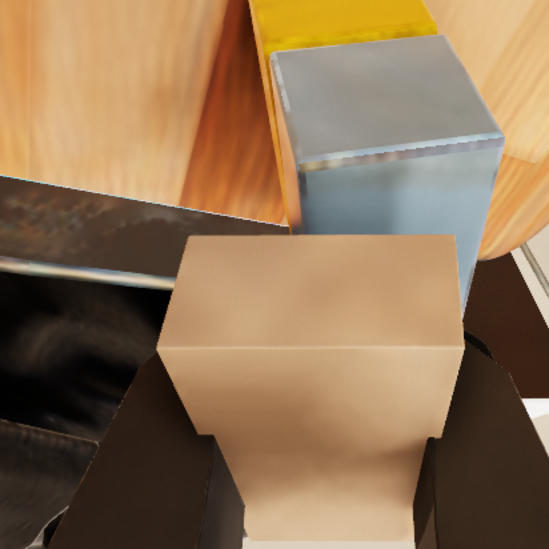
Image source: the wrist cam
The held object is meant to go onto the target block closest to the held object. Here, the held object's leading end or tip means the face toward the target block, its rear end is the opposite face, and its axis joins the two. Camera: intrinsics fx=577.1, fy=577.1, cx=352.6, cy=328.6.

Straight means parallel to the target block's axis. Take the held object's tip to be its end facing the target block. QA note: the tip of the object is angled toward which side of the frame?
Right
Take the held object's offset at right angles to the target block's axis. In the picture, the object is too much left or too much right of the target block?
Too much left
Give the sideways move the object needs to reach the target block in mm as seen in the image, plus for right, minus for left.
+12.9 mm
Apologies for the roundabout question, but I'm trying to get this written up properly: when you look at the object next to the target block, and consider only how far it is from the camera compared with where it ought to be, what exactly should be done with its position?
Move it farther from the camera
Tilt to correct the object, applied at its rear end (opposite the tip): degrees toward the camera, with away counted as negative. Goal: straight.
-2°
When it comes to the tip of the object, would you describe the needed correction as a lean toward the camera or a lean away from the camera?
Toward
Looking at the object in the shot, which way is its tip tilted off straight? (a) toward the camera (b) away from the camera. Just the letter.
b
